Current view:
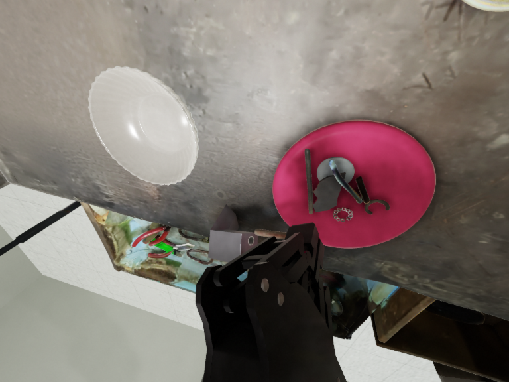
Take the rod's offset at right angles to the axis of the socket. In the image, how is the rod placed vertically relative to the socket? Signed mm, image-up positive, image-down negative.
+7.6 mm
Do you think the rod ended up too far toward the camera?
Yes
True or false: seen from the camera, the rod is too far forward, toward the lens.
True
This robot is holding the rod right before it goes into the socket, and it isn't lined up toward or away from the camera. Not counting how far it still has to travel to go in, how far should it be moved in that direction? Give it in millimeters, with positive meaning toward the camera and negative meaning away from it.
-8.7 mm
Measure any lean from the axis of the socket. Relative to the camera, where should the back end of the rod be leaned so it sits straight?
Away from the camera
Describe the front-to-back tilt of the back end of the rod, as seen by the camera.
Leaning toward the camera
